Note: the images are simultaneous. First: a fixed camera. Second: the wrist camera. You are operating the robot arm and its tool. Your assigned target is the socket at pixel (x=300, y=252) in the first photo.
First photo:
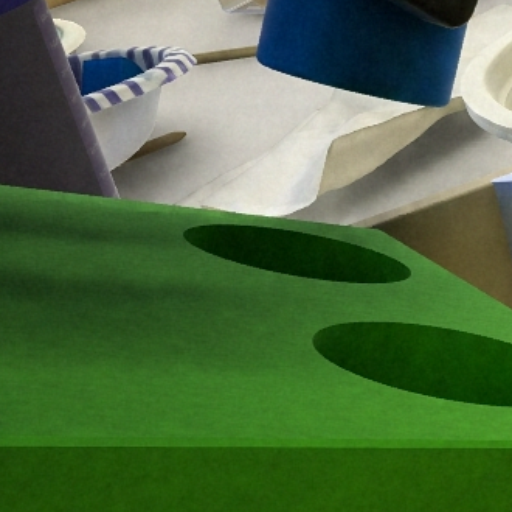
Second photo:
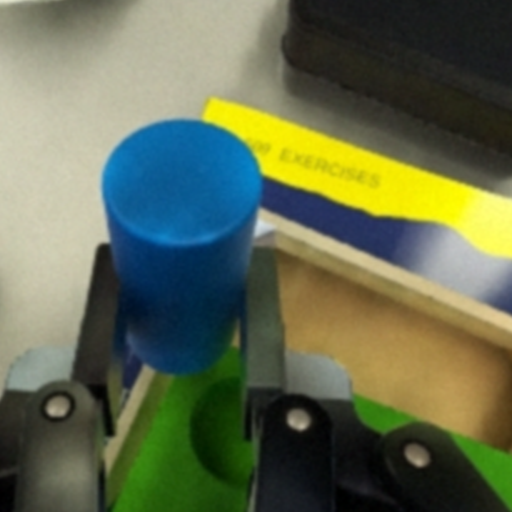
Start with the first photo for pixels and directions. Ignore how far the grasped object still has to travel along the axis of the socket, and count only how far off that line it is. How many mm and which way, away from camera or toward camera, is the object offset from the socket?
27.0 mm away from the camera.
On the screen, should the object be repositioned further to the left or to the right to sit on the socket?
It should be repositioned further to the left.
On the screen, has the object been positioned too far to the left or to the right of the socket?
It has been positioned too far to the right.
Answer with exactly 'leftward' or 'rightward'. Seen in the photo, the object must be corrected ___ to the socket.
leftward
